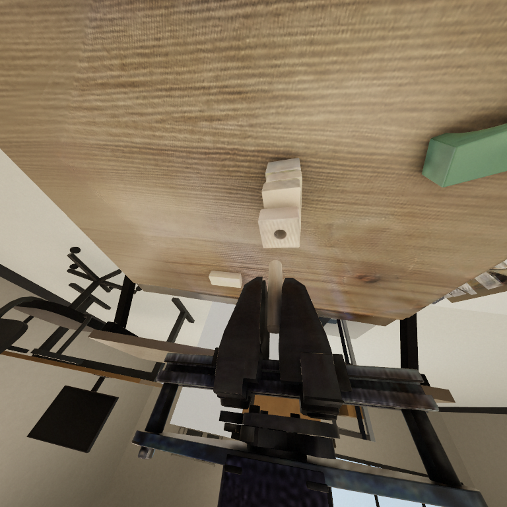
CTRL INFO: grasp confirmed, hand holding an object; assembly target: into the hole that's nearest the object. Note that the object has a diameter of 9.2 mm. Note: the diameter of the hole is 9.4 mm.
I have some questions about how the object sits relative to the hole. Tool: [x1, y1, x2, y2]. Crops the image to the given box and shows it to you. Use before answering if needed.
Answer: [220, 210, 320, 310]
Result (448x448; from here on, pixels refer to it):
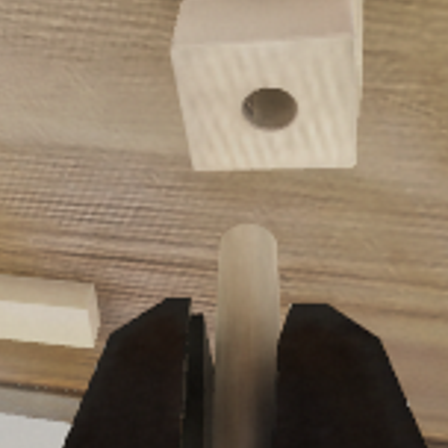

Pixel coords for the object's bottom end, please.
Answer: (248, 243)

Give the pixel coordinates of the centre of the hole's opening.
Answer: (269, 111)

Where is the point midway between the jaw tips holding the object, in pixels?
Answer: (246, 357)

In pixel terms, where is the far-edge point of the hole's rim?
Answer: (267, 131)

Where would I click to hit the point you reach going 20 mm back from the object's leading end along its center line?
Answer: (247, 339)

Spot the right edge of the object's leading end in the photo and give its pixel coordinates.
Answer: (276, 245)

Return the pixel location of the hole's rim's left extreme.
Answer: (241, 109)

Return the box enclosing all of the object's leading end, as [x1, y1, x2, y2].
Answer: [220, 222, 276, 264]

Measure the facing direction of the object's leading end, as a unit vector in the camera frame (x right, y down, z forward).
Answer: [0.11, -0.63, 0.77]

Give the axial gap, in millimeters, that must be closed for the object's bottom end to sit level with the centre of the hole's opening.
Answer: 23.6 mm

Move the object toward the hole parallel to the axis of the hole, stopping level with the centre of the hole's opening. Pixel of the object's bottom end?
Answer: (255, 147)

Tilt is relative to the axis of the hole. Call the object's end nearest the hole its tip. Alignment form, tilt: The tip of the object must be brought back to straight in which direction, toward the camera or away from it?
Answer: The tip must be brought back 7° toward the camera.

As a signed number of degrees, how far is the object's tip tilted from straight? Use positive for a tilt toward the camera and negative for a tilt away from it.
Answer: -7°

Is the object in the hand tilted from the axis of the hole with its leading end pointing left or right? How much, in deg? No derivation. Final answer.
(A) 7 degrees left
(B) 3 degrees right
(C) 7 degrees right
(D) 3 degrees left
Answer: D

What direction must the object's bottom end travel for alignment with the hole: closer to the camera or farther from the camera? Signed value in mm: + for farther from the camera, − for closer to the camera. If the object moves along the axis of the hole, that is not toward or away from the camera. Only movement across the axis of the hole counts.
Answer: -8.8
